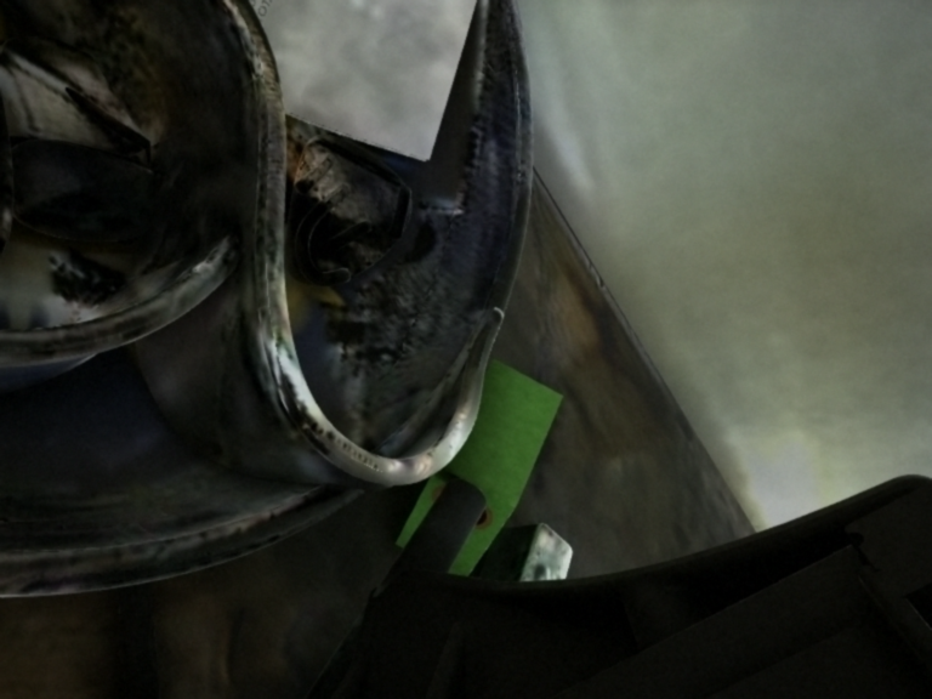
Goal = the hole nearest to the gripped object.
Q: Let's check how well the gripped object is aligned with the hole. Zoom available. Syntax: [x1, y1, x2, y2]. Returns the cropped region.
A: [360, 400, 540, 580]
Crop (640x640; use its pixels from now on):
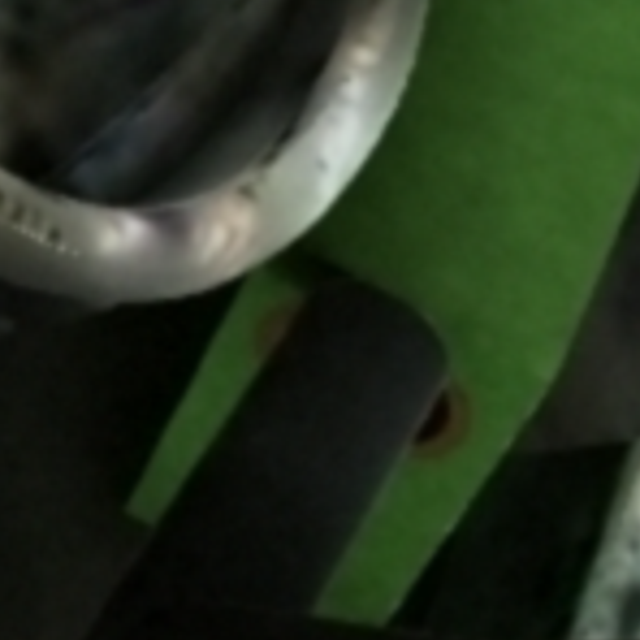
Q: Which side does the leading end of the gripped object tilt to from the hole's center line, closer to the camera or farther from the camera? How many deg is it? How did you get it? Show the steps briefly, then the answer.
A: Leading end at [387, 321]
20 mm back along its center line: [253, 541]
If it were straight, that would be at [279, 541]
The difference has a component of 13.0 px farther from the camera
At about 8.45 px/mm, that's 13.0 / 8.45 = 1.5 mm
Its rear end leans asin(1.5 / 20) = 4° that way, so its leading end points closer to the camera
=> 4° closer
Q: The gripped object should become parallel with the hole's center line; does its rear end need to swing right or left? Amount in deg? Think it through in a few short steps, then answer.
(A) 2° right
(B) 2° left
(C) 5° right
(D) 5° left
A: Leading end at [387, 321]
20 mm back along its center line: [253, 541]
If it were straight, that would be at [279, 541]
The difference has a component of 23.9 px left
At about 15.25 px/mm, that's 23.9 / 15.25 = 1.6 mm
Its rear end leans asin(1.6 / 20) = 5° that way, so its leading end points right
=> C
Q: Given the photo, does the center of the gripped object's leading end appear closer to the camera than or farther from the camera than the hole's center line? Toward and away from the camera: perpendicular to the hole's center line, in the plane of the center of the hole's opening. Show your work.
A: Leading end at [387, 321], hole at [362, 380]
Gap along the axis ≈ 1.3 mm
Pushed straight in, it lands at [393, 308]
Its miss has a component of 78.7 px closer to the camera
Scale that way ≈ 8.47 px/mm
Offset = 78.7 / 8.47 = 9.3 mm
=> closer
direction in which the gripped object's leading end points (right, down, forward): [0.45, -0.61, 0.66]
